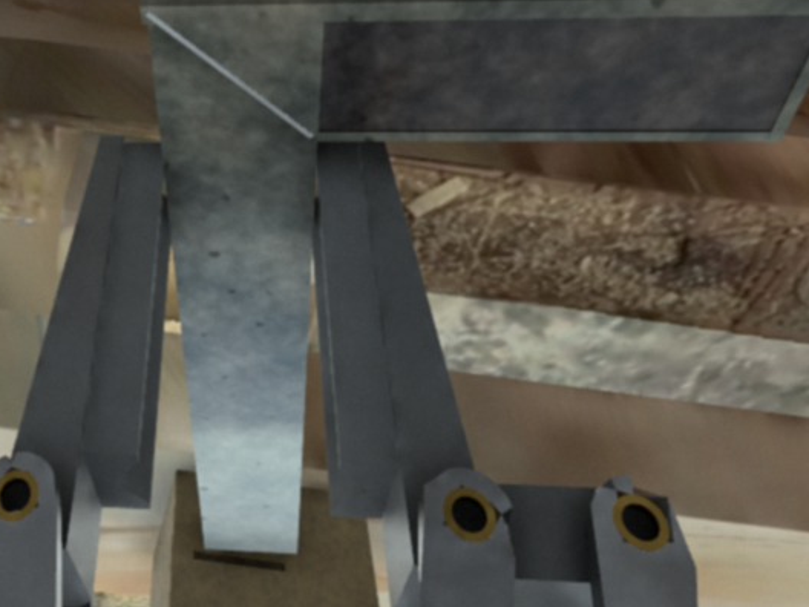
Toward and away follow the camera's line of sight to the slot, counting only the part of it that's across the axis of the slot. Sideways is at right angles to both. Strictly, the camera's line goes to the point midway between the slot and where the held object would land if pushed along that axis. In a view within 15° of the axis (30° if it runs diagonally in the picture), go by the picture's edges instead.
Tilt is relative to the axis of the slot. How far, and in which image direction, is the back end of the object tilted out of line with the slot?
9° to the left
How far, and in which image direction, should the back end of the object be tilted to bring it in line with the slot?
9° to the right
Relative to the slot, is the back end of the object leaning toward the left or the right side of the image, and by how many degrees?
Toward the left side, 9 degrees
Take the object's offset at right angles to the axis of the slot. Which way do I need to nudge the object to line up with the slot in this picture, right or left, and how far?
Left, 2 mm
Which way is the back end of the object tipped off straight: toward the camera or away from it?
The back end is tipped toward the camera.
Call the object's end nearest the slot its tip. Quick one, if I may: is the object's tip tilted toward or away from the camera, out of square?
Away
